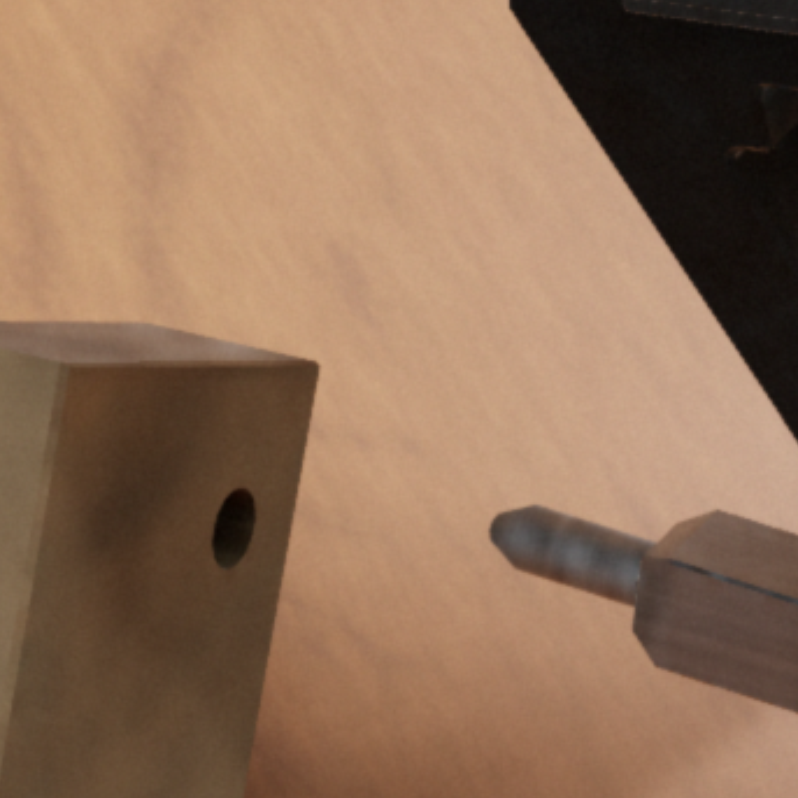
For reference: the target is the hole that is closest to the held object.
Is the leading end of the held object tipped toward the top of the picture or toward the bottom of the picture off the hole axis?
Up
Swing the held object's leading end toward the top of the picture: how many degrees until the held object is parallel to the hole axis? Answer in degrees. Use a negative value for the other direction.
-4
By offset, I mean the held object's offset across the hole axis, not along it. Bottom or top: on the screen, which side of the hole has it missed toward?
top
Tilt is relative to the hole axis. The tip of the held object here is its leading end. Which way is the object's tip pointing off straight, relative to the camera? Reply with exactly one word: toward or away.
toward
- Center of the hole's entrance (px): (234, 528)
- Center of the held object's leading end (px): (493, 526)
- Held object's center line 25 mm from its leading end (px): (779, 617)
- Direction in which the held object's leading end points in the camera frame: [-0.88, -0.29, 0.38]
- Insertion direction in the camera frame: [-0.84, -0.21, 0.50]
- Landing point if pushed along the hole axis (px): (256, 470)
